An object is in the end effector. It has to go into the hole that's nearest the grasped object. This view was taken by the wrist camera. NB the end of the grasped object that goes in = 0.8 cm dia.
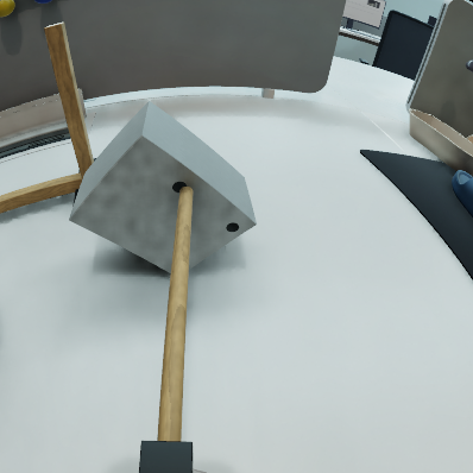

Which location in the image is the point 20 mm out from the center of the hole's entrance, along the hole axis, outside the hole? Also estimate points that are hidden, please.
(180, 205)
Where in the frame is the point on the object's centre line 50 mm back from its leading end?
(182, 238)
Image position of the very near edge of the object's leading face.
(186, 185)
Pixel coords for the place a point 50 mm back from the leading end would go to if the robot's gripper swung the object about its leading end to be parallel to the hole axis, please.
(188, 244)
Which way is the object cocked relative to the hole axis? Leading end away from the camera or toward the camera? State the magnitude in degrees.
Away, 5°
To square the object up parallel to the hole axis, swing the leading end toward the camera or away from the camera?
Toward
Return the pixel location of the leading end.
(186, 191)
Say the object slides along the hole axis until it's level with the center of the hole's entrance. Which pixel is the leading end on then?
(186, 190)
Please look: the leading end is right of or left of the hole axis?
Right
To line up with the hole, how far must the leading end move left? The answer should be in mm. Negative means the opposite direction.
4
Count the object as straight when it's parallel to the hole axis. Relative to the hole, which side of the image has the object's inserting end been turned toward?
Right
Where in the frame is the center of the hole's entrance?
(179, 187)
